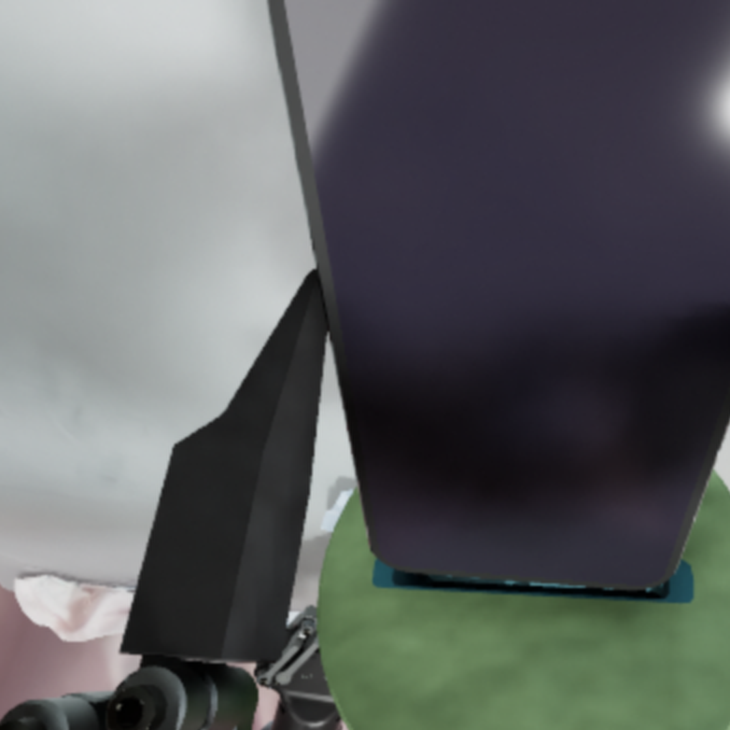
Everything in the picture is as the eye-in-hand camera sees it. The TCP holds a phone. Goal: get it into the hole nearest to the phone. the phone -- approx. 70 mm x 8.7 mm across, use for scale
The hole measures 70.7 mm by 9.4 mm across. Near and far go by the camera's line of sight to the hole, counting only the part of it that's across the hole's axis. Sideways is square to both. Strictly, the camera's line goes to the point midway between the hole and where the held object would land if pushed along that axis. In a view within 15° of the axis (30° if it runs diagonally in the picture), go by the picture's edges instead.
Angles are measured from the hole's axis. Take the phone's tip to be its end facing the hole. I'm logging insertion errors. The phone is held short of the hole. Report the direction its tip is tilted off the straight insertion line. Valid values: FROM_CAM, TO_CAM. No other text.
TO_CAM
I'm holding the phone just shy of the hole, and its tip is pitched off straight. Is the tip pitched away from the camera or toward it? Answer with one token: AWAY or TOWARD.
TOWARD
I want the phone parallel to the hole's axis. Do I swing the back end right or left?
left
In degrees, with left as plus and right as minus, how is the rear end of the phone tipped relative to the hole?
-18°
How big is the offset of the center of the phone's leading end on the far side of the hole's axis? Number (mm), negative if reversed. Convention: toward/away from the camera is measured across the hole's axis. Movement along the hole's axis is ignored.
-1.9
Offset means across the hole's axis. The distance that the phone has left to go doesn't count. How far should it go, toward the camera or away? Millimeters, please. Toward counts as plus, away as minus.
-1.9 mm
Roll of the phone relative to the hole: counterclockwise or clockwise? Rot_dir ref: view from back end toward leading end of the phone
counterclockwise
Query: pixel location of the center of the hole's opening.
[524, 573]
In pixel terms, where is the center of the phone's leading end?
[518, 569]
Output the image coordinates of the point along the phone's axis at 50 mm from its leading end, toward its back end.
[530, 412]
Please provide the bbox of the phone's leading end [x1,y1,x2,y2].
[388, 546, 652, 594]
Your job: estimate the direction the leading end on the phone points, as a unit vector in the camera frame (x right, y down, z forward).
[0.01, 0.75, 0.66]
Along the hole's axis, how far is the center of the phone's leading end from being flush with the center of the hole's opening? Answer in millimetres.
10.6 mm
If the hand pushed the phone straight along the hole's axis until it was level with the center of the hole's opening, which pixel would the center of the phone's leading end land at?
[525, 581]
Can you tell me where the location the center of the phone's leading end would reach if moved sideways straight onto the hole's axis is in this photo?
[517, 561]
